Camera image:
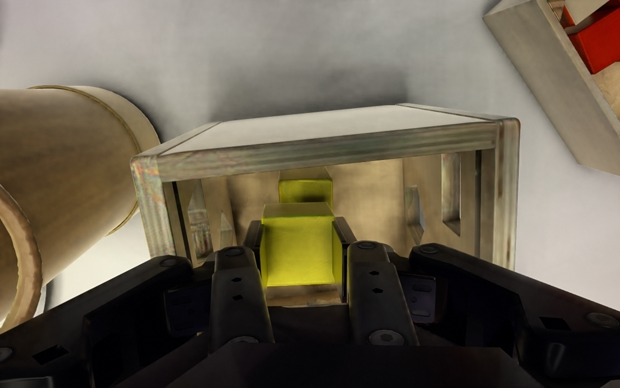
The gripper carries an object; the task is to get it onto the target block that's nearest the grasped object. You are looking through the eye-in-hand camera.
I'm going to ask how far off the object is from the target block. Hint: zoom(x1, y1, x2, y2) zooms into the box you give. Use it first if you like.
zoom(250, 150, 390, 290)
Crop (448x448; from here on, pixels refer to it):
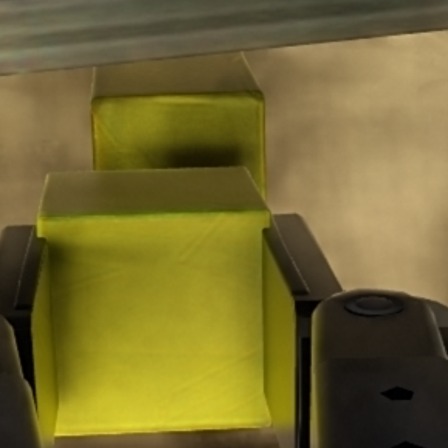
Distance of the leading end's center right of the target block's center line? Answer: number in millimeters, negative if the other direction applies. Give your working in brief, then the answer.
Leading end at [149, 264], target block at [180, 178]
Gap along the axis ≈ 28.1 mm
Pushed straight on, it lands at [146, 206]
Its miss has a component of 37.0 px left
Scale that way ≈ 5.93 px/mm
Offset = 37.0 / 5.93 = 6.2 mm
Final answer: -6.2
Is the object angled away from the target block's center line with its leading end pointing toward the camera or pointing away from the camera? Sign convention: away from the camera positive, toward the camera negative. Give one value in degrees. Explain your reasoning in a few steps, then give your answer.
If it were straight, the object would be seen about 20° from end-on
It's seen about 16° from end-on
Its back end leans 20 - 16 = 4° toward the camera, so its leading end points away from the camera
Final answer: 4
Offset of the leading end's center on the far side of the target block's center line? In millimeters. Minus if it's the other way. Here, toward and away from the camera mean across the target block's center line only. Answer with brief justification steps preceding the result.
Leading end at [149, 264], target block at [180, 178]
Gap along the axis ≈ 28.1 mm
Pushed straight on, it lands at [146, 206]
Its miss has a component of 23.6 px away from the camera
Scale that way ≈ 5.66 px/mm
Offset = 23.6 / 5.66 = 4.2 mm
Final answer: 4.2
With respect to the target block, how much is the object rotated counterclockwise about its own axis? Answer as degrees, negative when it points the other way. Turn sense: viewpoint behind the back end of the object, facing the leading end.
-1
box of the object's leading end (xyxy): [46, 165, 249, 361]
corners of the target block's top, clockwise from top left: [89, 98], [265, 91], [268, 256], [97, 263]
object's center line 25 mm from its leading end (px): [155, 317]
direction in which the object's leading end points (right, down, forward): [-0.07, -0.18, 0.98]
